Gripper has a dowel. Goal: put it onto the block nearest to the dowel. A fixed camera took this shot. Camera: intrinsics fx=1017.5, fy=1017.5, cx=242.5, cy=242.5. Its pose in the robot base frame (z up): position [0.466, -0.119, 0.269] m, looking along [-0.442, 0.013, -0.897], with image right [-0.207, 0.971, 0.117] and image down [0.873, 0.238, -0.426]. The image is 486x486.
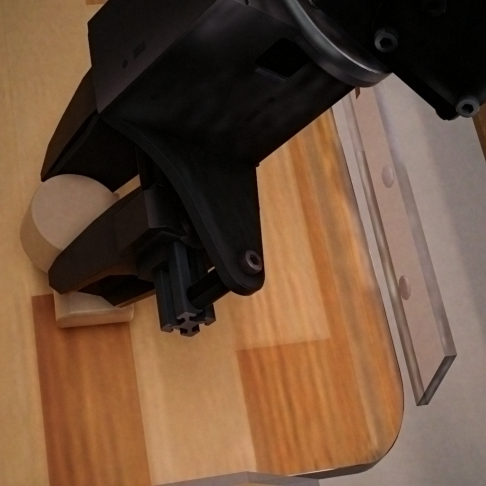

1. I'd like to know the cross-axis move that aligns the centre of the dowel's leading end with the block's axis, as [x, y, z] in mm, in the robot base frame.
[-2.8, 6.7, 0.0]

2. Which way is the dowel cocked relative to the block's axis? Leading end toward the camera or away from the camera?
toward

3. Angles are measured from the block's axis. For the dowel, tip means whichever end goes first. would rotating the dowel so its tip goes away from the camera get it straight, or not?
yes

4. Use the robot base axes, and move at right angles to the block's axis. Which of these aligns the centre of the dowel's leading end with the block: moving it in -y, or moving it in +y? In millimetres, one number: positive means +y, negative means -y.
6.7

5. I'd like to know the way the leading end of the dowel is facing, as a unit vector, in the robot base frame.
[0.18, -0.26, -0.95]

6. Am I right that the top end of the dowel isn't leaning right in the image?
No

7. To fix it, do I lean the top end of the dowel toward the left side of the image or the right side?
Left side

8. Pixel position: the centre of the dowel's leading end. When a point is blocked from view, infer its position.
[65, 239]

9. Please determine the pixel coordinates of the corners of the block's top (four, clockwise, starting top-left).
[51, 194], [119, 189], [133, 309], [61, 317]

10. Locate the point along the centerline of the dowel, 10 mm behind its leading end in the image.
[74, 221]

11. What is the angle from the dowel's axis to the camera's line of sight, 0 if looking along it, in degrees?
34 degrees

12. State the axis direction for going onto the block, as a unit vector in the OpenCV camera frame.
[-0.12, 0.43, 0.90]

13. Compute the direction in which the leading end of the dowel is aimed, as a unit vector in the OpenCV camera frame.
[-0.40, 0.50, 0.77]

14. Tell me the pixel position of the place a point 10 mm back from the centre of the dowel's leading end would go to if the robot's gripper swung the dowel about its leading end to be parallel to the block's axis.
[64, 224]

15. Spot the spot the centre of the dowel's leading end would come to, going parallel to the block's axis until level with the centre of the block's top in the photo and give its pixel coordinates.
[66, 253]

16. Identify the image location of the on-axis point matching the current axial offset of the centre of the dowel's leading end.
[90, 236]
